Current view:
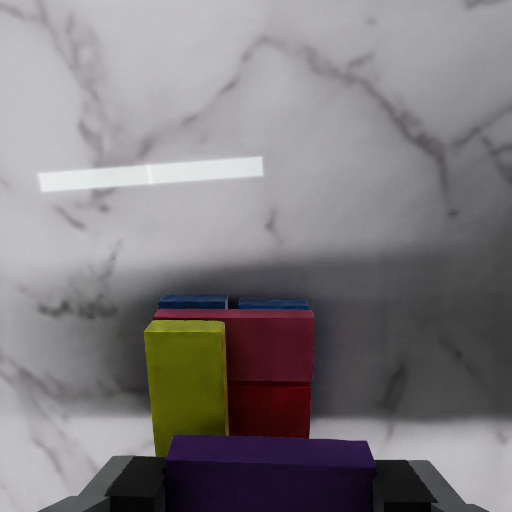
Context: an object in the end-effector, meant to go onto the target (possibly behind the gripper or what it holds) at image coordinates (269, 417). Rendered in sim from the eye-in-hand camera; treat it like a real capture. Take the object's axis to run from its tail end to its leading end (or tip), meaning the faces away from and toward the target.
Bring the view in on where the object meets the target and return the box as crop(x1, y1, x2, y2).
crop(170, 222, 460, 512)
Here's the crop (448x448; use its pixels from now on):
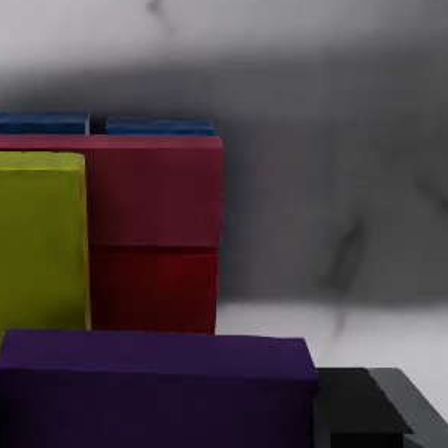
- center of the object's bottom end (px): (152, 382)
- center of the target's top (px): (153, 302)
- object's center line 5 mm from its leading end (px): (152, 414)
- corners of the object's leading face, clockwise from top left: (4, 325), (306, 336), (292, 436), (12, 425)
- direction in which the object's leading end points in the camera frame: [0.03, -0.30, 0.95]
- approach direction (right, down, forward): [0.03, -0.23, 0.97]
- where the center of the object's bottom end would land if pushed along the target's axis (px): (152, 300)

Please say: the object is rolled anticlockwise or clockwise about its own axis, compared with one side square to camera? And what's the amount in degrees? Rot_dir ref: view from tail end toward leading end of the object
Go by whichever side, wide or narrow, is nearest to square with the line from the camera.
1.4° clockwise

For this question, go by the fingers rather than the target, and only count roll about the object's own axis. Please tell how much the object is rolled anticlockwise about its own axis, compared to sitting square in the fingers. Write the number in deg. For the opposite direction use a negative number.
-1.7

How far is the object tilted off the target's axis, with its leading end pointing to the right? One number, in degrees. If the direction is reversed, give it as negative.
-0.1

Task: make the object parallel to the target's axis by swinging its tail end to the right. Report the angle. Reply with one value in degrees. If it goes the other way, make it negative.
-0.1

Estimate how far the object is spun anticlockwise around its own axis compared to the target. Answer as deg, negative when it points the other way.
-1.3

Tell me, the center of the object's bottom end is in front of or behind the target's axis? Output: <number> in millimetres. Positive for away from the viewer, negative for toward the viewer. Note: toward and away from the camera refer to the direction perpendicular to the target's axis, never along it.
-0.3

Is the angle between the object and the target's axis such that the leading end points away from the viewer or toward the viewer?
toward

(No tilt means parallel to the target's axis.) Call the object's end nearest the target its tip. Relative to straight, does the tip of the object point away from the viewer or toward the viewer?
toward
